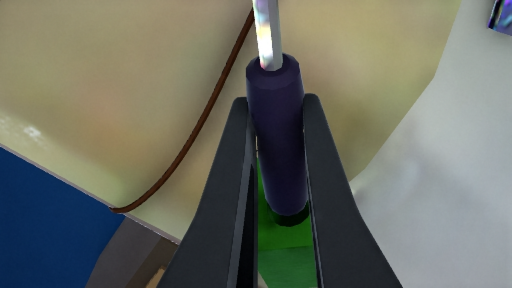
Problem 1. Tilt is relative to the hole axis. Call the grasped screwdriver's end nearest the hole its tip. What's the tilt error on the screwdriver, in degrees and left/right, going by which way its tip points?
6.2° left
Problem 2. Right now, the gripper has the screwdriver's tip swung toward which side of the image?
Left
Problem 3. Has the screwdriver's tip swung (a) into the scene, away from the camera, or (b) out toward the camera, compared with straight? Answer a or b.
b
